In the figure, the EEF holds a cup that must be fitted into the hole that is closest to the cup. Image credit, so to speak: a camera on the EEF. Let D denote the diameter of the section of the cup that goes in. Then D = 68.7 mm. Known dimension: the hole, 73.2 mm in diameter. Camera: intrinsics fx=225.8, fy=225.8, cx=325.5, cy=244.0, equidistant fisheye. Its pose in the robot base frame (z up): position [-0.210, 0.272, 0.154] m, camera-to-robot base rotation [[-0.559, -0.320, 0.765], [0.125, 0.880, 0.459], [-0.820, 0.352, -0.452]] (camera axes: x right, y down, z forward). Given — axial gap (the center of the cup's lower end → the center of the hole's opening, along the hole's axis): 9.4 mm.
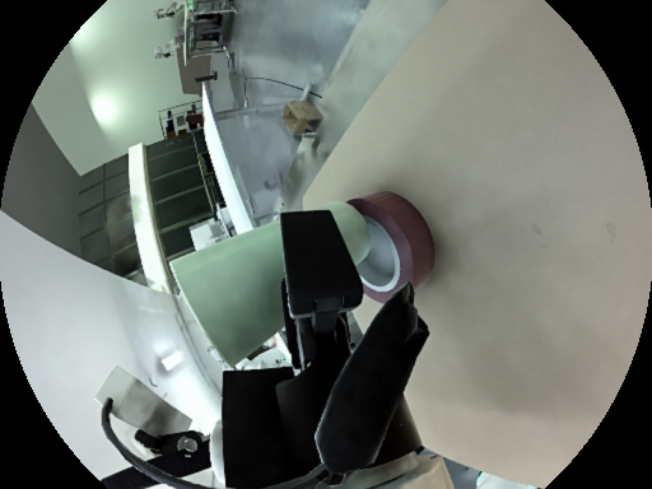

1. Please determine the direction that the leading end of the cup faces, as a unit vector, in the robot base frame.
[0.18, -0.01, -0.98]

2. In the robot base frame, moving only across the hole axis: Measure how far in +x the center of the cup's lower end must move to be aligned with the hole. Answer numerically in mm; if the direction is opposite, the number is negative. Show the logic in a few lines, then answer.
Move down in the image ≈ 31.0 mm, along [-0.56, 0.83, 0.00]
Move away from the camera ≈ -5.2 mm, along [0.83, 0.56, 0.00]
x: 31.0 × -0.56 + -5.2 × 0.83 = -21.7 mm
=> -21.7

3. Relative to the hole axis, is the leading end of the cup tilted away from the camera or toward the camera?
away

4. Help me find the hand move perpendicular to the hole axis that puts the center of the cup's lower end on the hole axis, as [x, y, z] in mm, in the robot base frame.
[-21.8, 22.7, 0.0]

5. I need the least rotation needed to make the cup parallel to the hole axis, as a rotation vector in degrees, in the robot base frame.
[0, 10, 0]

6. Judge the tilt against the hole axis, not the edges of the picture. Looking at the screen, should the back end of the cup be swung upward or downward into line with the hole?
upward
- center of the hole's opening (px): x=368, y=254
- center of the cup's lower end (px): x=345, y=231
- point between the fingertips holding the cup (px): x=299, y=248
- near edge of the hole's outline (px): x=390, y=246
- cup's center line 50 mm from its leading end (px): x=309, y=252
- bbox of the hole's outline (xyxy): [345, 220, 395, 286]
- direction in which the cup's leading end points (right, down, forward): [0.71, -0.41, 0.58]
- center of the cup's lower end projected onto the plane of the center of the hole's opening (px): x=352, y=228
